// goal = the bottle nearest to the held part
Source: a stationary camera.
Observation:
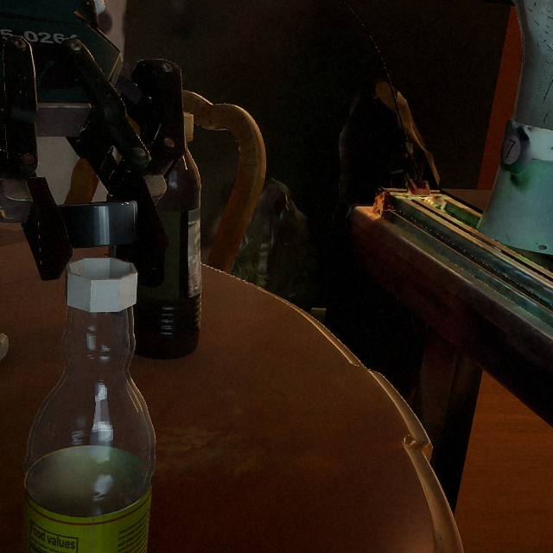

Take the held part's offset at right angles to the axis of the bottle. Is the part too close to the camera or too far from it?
Too far
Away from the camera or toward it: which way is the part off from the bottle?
away
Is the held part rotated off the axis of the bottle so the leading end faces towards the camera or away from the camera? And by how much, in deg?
towards, 13°
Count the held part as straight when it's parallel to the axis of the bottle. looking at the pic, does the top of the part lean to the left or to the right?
left
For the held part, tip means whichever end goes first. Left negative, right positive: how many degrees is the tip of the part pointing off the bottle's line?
7°
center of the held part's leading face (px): (96, 244)
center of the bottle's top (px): (101, 267)
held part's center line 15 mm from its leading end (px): (93, 208)
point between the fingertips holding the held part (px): (108, 264)
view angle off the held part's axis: 86°
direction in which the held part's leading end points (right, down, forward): [0.06, 0.99, 0.12]
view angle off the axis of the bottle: 71°
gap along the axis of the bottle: 7.6 mm
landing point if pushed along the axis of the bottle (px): (96, 261)
